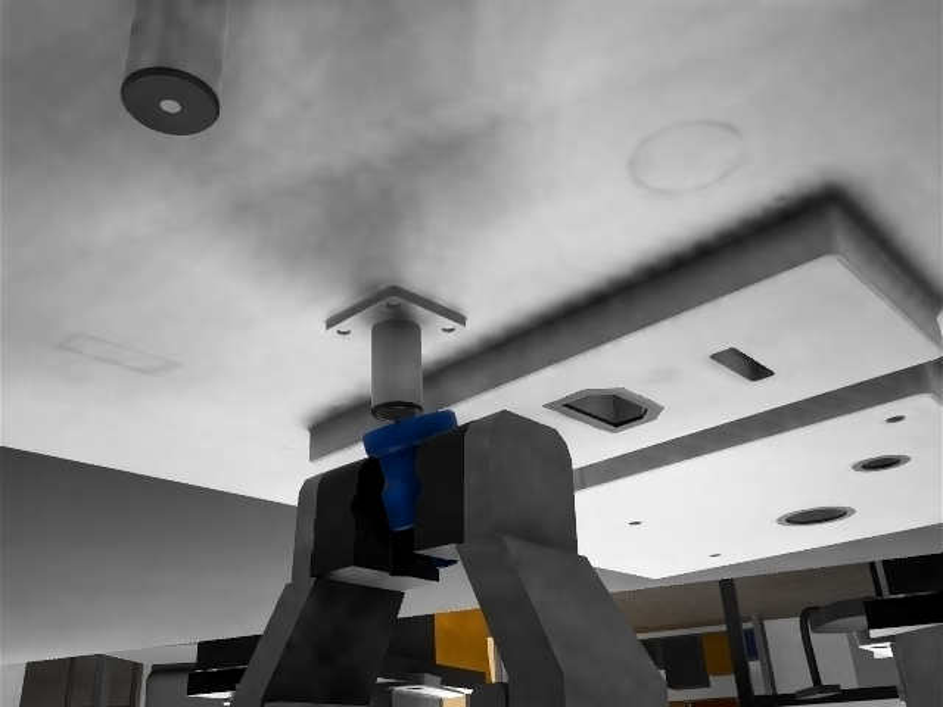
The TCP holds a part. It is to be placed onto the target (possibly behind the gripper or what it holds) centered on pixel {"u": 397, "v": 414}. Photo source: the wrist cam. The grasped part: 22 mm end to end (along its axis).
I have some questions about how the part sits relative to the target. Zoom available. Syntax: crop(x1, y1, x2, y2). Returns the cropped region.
crop(290, 350, 610, 670)
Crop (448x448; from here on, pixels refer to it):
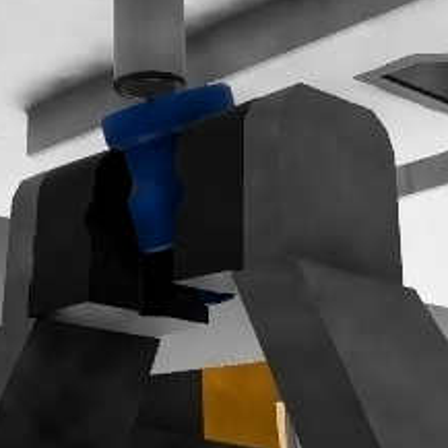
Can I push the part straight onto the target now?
Not yet. Tilt the part's back end 14.8° left and 16.8° towards the camera, pivoting on its leading end. Shift the part 1.6 mm left and 6.7 mm away from the camera. Then guide it straight on.
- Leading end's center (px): (164,101)
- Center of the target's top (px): (149,89)
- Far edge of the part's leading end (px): (159,107)
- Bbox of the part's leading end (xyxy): [99, 81, 229, 120]
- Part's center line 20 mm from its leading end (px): (215,281)
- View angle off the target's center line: 68.4°
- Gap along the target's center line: 4.0 mm
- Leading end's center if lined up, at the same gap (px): (150,122)
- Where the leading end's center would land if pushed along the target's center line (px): (164,66)
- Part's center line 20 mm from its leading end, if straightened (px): (168,285)
